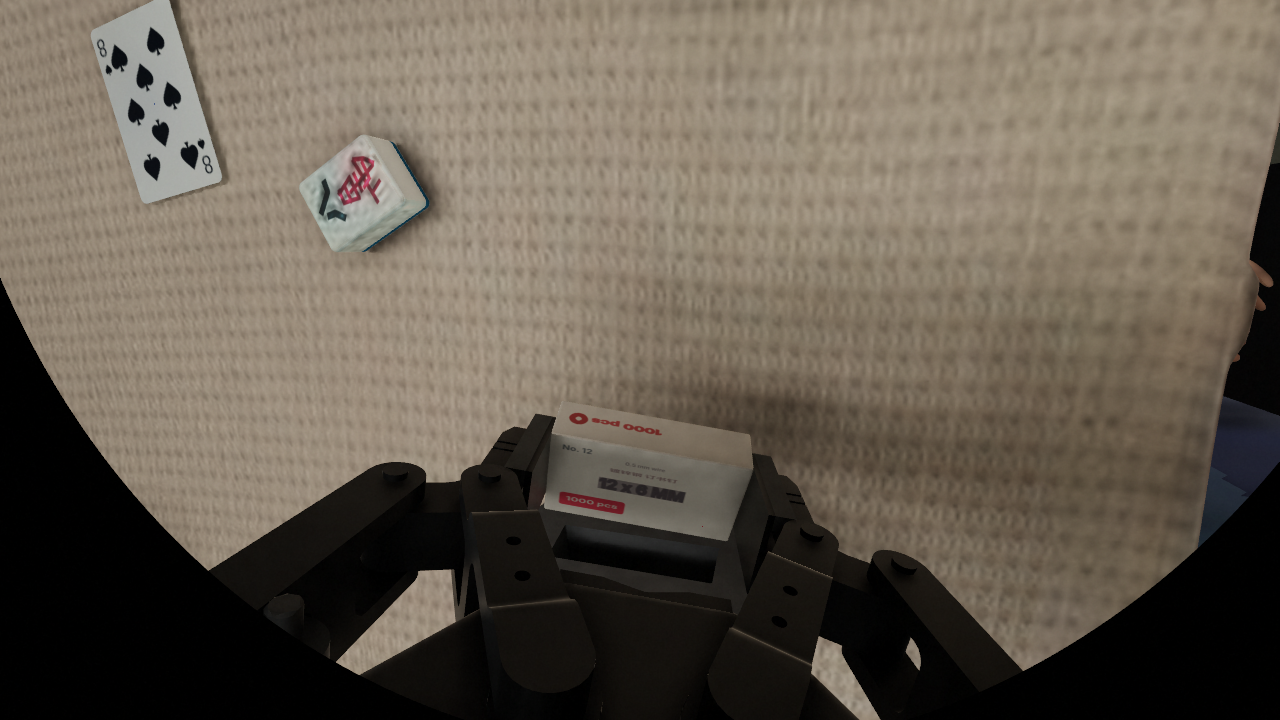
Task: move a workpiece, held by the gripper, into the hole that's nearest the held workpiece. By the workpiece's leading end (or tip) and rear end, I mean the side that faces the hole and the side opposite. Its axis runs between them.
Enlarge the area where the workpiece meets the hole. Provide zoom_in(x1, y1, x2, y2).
zoom_in(490, 330, 810, 650)
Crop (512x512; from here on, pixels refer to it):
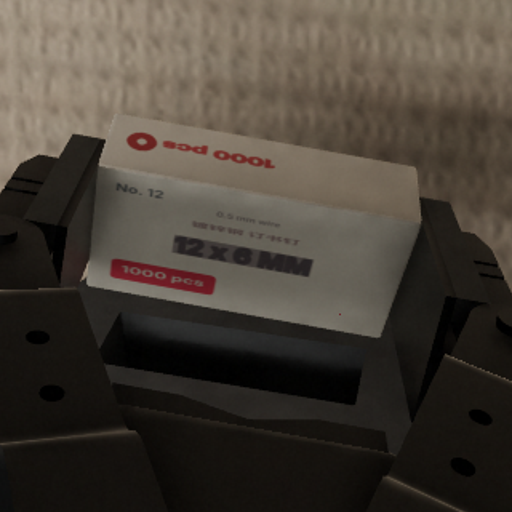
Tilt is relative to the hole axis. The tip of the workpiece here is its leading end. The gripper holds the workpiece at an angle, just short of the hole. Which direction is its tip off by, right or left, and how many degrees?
Left, 10.9 degrees
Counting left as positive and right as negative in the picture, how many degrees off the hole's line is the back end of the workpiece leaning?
-10.9°
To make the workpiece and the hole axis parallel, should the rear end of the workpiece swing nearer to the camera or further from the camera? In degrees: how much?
9.9° further
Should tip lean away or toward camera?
toward
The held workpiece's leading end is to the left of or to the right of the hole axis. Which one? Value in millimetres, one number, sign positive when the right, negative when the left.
2.4
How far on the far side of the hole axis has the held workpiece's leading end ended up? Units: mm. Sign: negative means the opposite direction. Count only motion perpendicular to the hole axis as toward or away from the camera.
-10.4
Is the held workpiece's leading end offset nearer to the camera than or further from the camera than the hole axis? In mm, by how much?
10.4 mm nearer
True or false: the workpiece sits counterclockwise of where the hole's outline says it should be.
True.
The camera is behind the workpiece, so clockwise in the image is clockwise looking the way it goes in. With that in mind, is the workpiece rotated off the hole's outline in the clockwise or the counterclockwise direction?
It's rotated off in the counterclockwise direction.
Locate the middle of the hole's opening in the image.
[229, 355]
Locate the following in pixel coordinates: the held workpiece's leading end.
[237, 282]
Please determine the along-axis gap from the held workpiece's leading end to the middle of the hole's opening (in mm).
27.6
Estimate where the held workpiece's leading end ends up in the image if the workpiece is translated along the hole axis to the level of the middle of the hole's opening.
[243, 391]
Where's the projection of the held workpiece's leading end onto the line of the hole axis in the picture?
[222, 250]
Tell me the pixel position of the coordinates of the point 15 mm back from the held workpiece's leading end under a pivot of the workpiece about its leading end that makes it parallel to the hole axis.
[233, 217]
